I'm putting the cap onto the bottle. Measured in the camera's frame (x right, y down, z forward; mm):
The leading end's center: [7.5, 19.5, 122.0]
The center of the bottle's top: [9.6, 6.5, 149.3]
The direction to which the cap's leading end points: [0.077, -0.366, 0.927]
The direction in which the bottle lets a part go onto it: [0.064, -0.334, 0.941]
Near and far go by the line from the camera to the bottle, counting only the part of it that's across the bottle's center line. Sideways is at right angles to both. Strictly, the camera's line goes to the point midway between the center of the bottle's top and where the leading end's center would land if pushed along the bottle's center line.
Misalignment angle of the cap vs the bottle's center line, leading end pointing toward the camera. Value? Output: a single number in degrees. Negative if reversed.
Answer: +2.0
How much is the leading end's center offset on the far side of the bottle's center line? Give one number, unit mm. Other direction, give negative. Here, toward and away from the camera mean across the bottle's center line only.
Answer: +3.1
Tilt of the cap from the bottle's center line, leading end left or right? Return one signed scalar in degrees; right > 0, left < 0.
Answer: +0.8
